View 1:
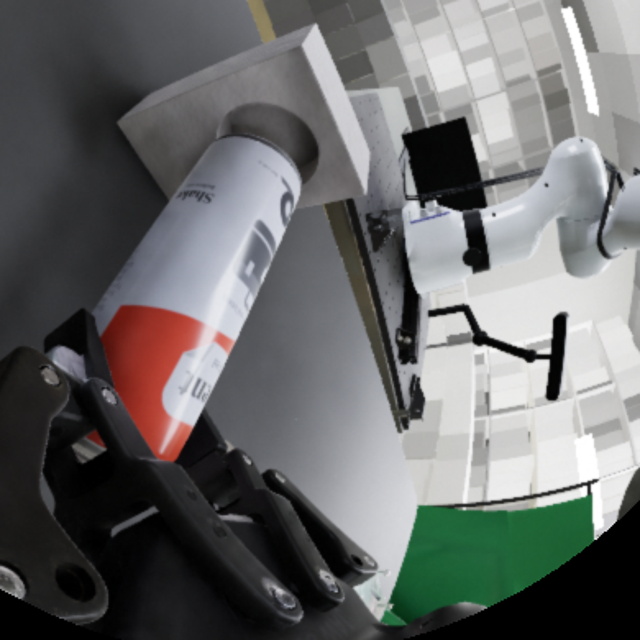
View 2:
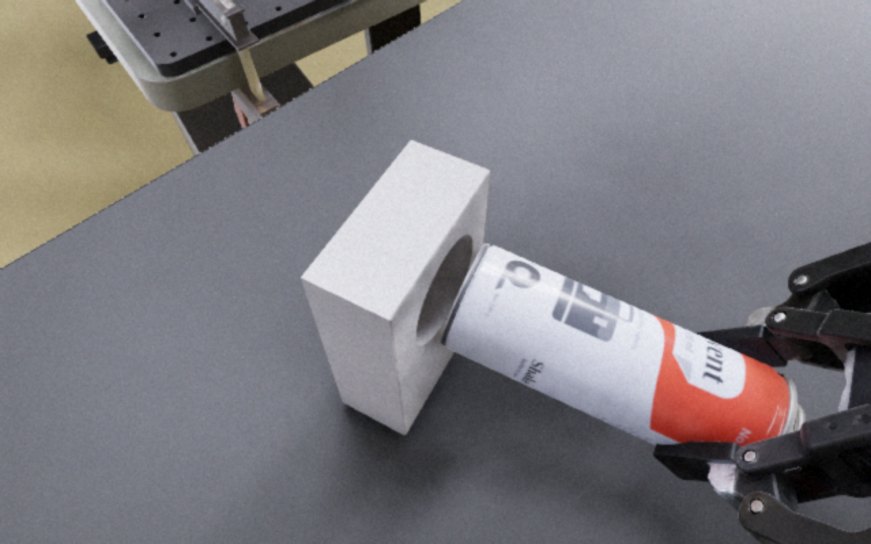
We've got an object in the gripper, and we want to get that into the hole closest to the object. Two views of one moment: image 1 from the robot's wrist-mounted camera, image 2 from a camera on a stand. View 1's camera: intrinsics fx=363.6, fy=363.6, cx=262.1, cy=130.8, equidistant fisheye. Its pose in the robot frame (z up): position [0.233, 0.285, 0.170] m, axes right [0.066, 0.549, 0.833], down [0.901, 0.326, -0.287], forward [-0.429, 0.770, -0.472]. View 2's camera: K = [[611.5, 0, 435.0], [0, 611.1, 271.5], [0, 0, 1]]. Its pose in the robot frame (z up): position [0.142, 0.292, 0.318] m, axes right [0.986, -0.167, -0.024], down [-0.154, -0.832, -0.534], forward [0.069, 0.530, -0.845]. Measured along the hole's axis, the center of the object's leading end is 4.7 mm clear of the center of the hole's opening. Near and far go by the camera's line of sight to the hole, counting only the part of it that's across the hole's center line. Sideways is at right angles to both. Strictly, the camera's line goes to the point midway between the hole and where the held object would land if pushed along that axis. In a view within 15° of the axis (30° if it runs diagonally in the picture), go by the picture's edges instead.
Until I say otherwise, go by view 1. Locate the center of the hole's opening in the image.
[265, 150]

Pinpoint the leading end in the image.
[253, 172]

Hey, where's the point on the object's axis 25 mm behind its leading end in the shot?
[233, 207]

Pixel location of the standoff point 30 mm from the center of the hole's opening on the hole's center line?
[246, 188]

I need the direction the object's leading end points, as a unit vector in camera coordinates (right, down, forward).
[0.36, -0.59, 0.72]

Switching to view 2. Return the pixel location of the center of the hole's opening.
[445, 290]

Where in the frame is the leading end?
[462, 293]

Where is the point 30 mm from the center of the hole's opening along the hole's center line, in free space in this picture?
[507, 318]

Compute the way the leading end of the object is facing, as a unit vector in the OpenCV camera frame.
[-0.90, -0.41, 0.13]

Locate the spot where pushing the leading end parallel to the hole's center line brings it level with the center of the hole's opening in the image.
[453, 289]

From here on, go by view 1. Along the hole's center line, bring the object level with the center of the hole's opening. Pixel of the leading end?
[256, 166]

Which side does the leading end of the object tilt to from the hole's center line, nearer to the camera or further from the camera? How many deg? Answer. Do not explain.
8 degrees nearer

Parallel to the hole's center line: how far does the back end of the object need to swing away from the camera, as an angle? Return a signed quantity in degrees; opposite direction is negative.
-8

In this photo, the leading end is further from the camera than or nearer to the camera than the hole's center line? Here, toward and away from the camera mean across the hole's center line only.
Further

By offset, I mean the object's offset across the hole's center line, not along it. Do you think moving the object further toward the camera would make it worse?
No

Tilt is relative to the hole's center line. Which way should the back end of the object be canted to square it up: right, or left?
It should be canted right.

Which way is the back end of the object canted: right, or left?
It's canted left.

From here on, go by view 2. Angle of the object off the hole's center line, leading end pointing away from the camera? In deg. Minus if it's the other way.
-8

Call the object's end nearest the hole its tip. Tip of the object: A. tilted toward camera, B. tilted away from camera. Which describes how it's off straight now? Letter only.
A
